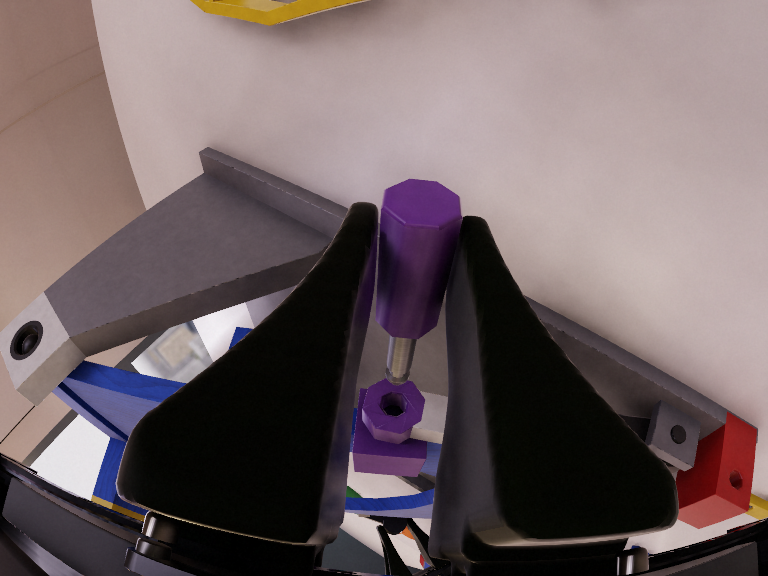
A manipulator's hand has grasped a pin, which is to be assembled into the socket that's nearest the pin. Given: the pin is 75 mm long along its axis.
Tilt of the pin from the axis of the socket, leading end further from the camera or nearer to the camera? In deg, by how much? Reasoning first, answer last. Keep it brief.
If it were straight, the pin would be seen about 29° from end-on
It's seen about 28° from end-on
Its back end leans 29 - 28 = 1° nearer to the camera, so its leading end points further from the camera
Answer: 1° further

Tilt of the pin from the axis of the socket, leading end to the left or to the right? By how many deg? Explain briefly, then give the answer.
Leading end at (396, 380)
50 mm back along its center line: (411, 284)
If it were straight, that would be at (408, 281)
The difference has a component of 2.7 px to the right
At about 4.11 px/mm, that's 2.7 / 4.11 = 0.7 mm
Its back end leans asin(0.7 / 50) = 1° that way, so its leading end points to the left
Answer: 1° left

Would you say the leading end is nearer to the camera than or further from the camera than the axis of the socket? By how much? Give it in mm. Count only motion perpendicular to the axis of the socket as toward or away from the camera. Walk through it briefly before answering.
Leading end at (396, 380), socket at (394, 404)
Gap along the axis ≈ 11.8 mm
Pushed straight in, it lands at (394, 395)
Its miss has a component of 8.9 px further from the camera
Scale that way ≈ 2.42 px/mm
Offset = 8.9 / 2.42 = 3.7 mm
Answer: 3.7 mm further

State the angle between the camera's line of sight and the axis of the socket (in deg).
25

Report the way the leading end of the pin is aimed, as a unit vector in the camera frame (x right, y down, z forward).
[-0.04, 0.65, 0.76]

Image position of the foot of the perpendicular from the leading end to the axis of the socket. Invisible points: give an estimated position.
(396, 389)
